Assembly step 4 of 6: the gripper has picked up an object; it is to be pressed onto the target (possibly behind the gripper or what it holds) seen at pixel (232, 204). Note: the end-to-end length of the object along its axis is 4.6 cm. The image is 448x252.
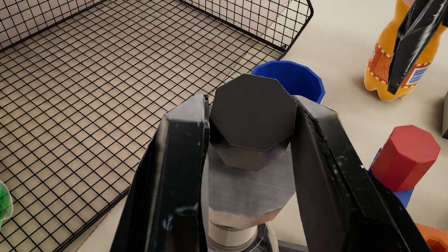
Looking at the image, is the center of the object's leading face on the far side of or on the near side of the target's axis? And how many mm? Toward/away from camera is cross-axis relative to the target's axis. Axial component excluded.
5.4 mm to the near side

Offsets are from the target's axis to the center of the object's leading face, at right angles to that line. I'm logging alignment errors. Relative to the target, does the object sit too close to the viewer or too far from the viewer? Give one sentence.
It sits too close to the viewer.

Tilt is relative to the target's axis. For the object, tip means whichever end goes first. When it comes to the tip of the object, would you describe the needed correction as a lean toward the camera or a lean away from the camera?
Toward

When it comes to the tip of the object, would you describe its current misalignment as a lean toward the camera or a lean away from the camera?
Away
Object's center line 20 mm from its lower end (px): [244, 151]
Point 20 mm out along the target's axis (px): [235, 178]

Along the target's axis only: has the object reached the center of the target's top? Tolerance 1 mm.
No
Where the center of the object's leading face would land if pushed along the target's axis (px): [233, 215]
